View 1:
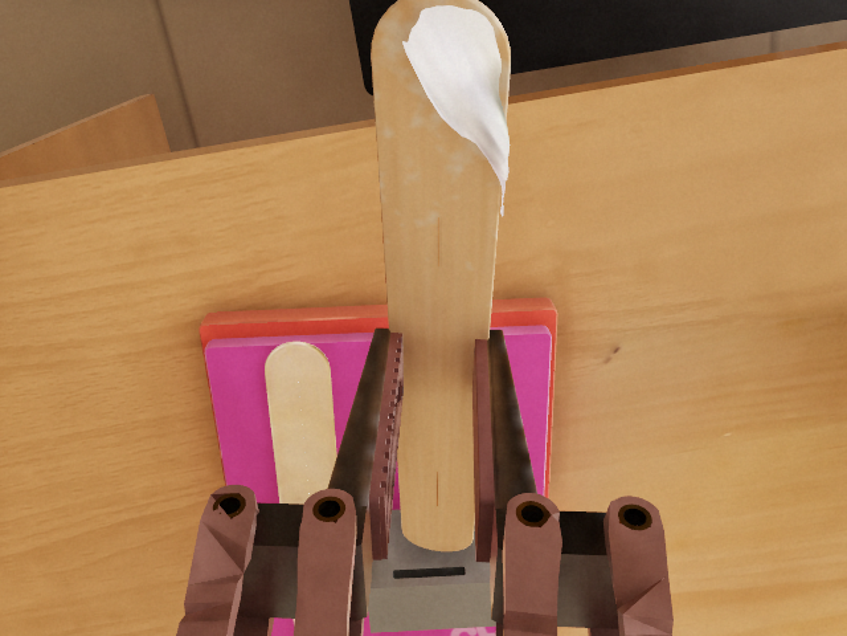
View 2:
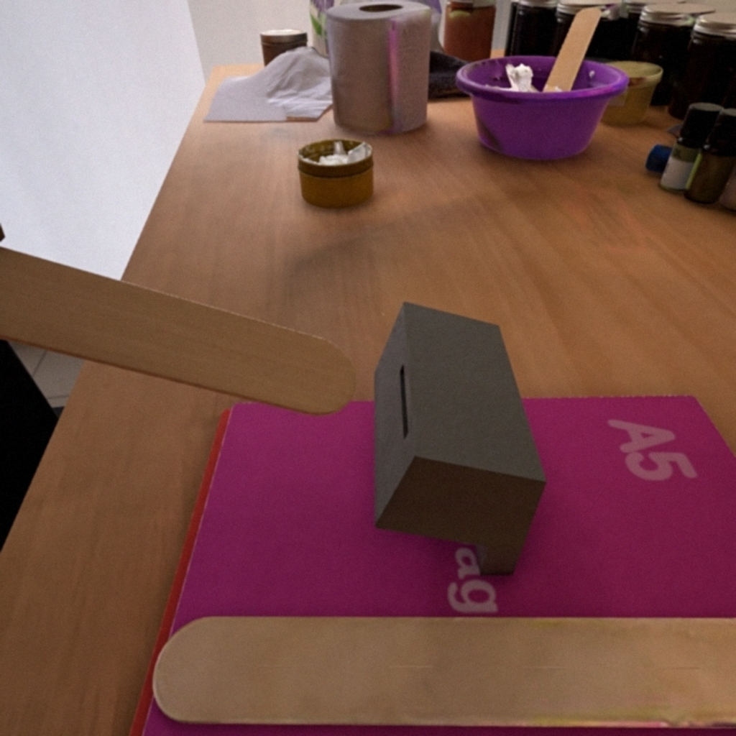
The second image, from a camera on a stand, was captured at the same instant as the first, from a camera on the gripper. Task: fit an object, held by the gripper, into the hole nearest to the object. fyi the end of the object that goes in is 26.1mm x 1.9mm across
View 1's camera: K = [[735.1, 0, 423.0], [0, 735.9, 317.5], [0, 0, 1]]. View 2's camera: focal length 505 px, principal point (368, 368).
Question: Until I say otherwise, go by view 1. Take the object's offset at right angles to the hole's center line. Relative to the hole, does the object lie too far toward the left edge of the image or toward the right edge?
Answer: It lies too far toward the right edge.
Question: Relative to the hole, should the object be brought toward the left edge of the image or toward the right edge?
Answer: It should be brought toward the left edge.
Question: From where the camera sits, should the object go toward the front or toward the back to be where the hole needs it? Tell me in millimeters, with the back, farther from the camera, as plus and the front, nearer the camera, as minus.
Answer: -1.8 mm
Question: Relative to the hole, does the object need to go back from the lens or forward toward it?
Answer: Forward toward the lens, 1.8 mm.
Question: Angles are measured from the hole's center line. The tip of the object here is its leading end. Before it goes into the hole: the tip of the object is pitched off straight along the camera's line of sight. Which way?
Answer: Away from the lens
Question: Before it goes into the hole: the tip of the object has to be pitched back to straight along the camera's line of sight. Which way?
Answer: Toward the lens
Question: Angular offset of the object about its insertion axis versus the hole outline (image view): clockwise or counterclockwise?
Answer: clockwise
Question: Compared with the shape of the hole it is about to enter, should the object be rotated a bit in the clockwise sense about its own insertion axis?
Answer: No
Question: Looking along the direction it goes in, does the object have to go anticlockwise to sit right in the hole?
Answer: Yes
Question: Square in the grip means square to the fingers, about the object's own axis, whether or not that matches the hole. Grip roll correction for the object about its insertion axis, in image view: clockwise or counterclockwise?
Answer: counterclockwise
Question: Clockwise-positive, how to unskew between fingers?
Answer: -6°
